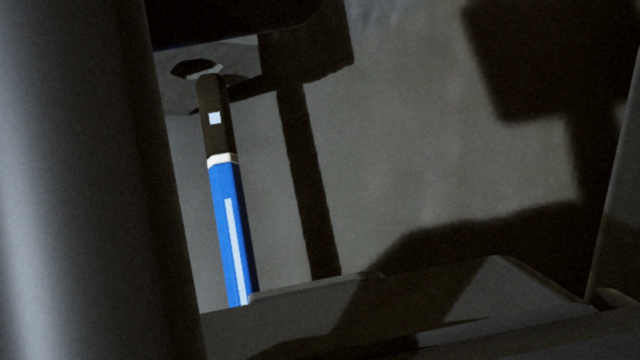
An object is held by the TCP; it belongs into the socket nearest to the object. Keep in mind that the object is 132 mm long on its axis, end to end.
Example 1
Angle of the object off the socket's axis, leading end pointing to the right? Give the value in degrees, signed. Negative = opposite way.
-1
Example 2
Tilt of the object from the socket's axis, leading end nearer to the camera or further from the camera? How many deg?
Further, 1°
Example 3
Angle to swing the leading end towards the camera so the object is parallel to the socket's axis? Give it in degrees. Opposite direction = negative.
1
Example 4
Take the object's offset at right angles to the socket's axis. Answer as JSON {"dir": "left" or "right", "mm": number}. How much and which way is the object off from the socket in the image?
{"dir": "right", "mm": 3.1}
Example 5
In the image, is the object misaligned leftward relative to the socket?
No
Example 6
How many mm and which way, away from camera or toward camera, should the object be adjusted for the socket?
1.6 mm toward the camera.
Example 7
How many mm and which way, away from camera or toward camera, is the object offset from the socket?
1.6 mm away from the camera.
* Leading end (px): (209, 75)
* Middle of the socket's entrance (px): (196, 69)
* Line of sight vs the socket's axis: 67°
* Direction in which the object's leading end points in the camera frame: [-0.18, -0.95, 0.24]
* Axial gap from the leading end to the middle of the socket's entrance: 1.5 mm
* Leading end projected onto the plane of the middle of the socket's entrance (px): (208, 70)
